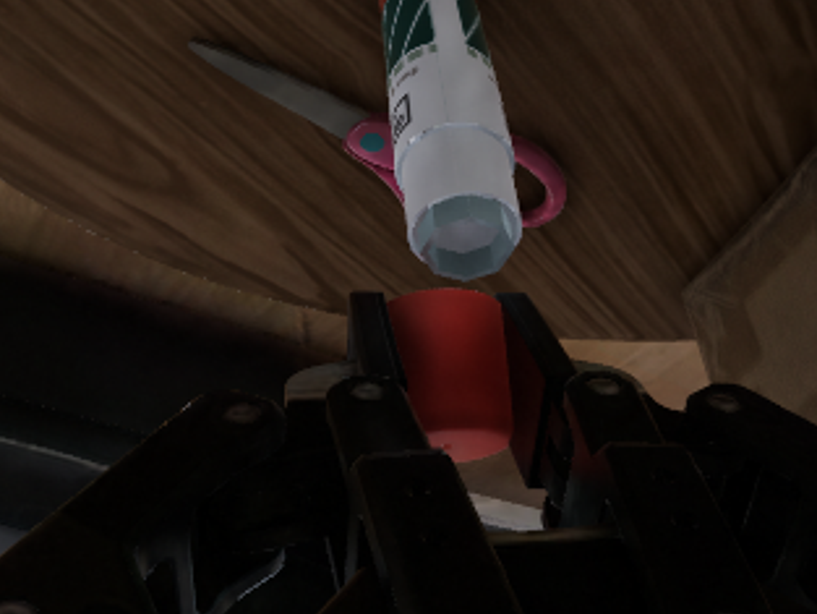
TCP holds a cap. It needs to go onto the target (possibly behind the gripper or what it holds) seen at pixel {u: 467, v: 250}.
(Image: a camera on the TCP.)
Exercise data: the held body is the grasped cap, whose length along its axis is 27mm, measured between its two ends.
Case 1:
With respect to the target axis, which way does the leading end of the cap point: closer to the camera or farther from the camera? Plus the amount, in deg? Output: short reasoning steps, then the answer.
If it were straight, the cap would be seen about 52° from end-on
It's seen about 66° from end-on
Its tail end leans 66 - 52 = 14° farther from the camera, so its leading end points closer to the camera
So: 14° closer
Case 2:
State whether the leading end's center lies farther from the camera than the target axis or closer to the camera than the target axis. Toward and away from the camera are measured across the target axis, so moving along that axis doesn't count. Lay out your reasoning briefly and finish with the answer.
Leading end at (437, 317), target at (467, 250)
Gap along the axis ≈ 10.9 mm
Pushed straight on, it lands at (433, 275)
Its miss has a component of 21.1 px farther from the camera
Scale that way ≈ 3.27 px/mm
Offset = 21.1 / 3.27 = 6.5 mm
So: farther
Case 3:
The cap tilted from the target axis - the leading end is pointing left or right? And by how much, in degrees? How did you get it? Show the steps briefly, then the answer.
Leading end at (437, 317)
20 mm back along its center line: (445, 414)
If it were straight, that would be at (445, 403)
The difference has a component of 2.0 px left
At about 5.38 px/mm, that's 2.0 / 5.38 = 0.4 mm
Its tail end leans asin(0.4 / 20) = 1° that way, so its leading end points right
So: 1° right
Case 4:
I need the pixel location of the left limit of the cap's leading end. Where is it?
(371, 324)
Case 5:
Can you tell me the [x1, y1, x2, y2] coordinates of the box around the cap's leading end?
[370, 287, 503, 344]
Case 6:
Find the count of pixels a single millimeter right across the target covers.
5.0
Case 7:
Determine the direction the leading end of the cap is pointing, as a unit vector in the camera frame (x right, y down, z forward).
[-0.02, -0.89, 0.45]
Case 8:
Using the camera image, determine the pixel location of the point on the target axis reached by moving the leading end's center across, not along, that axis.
(473, 292)
